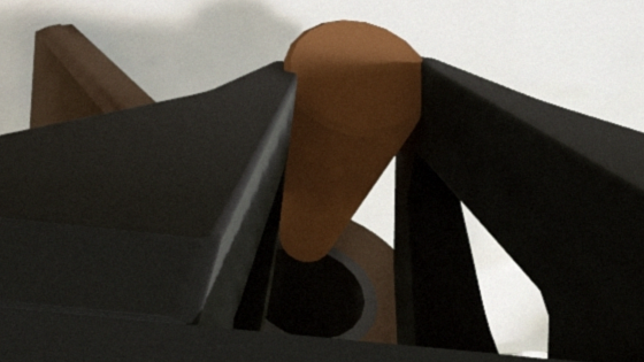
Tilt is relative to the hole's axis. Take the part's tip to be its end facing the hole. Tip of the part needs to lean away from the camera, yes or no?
No
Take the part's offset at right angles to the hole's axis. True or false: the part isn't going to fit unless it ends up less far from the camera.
True
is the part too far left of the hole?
yes
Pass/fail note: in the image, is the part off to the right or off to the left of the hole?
Off to the left
